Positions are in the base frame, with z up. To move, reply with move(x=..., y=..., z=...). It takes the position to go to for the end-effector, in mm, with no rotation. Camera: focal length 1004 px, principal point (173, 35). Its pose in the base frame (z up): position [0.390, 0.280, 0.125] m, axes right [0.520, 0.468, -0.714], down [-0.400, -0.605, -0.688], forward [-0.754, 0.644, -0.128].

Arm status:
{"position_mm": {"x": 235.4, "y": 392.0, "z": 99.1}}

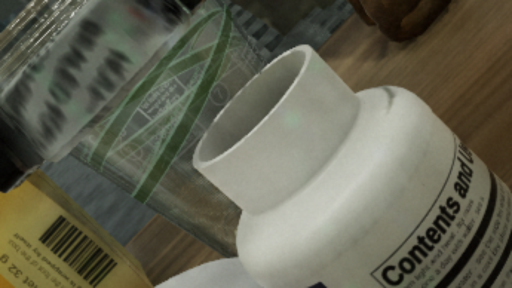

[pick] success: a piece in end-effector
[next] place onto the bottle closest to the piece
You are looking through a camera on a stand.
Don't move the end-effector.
move(x=235.4, y=392.0, z=99.1)

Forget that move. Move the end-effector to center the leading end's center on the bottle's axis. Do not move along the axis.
move(x=252.1, y=397.9, z=99.1)
